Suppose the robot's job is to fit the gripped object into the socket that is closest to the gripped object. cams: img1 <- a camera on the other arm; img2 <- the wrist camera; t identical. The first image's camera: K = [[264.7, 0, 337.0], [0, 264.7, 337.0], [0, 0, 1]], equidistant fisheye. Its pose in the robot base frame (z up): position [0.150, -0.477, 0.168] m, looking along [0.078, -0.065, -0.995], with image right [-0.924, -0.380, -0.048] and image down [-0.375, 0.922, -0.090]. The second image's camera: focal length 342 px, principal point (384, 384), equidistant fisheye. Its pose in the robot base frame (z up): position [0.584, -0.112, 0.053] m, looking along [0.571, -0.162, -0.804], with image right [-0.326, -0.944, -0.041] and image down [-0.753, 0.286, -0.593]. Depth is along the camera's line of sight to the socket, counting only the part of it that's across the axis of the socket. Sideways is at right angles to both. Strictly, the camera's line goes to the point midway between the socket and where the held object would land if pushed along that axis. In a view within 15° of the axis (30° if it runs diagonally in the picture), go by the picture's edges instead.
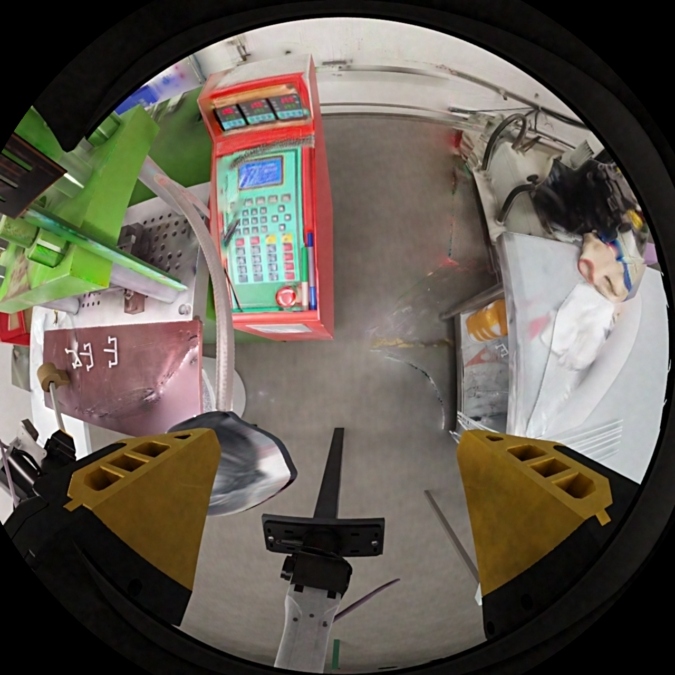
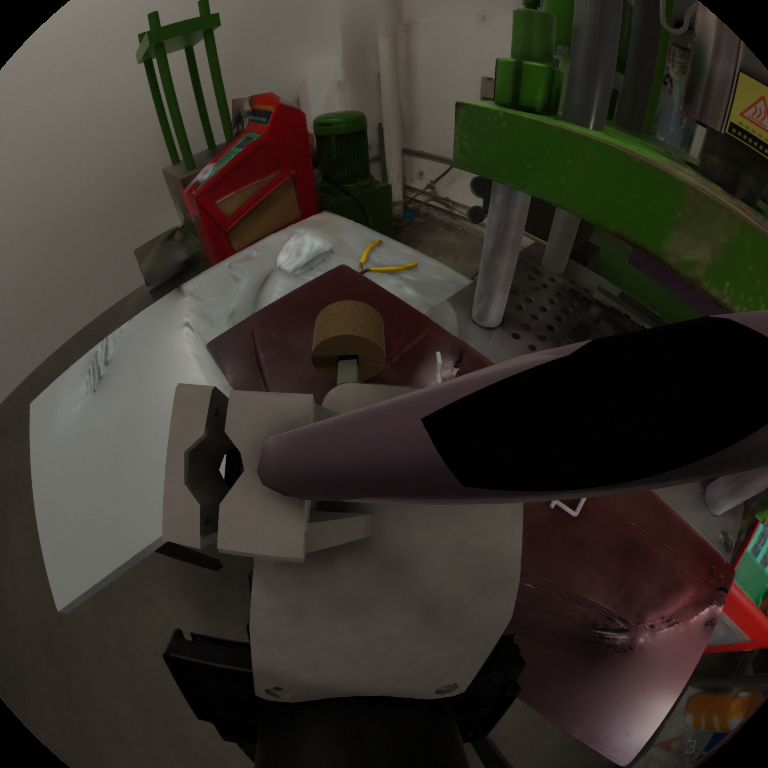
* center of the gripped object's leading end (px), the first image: (51, 384)
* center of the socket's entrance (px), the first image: (51, 383)
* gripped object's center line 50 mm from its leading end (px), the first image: (54, 399)
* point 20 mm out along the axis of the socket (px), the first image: (53, 389)
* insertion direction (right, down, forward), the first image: [-0.78, -0.62, 0.09]
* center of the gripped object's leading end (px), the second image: (348, 365)
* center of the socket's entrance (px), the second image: (348, 360)
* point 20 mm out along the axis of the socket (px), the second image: (347, 379)
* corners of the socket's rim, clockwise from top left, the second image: (337, 355), (357, 354), (359, 365), (339, 366)
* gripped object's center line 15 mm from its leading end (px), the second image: (348, 376)
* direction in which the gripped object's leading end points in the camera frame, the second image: [-0.06, -0.64, 0.77]
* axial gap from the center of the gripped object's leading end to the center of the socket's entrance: 5.3 mm
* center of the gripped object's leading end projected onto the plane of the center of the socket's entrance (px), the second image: (348, 360)
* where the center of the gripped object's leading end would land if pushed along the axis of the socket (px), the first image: (51, 383)
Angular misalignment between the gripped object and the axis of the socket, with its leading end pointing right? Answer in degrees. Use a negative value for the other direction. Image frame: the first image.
11
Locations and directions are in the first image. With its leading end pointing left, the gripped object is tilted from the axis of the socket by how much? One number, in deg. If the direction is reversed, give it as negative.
-11
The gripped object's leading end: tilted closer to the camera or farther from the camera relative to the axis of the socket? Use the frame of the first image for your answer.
farther
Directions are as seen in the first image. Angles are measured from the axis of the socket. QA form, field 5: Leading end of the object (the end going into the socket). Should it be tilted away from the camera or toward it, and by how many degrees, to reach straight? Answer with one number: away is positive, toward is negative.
-9°
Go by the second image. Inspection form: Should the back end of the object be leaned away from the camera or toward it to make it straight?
The back end should be leaned 14° away from the camera.
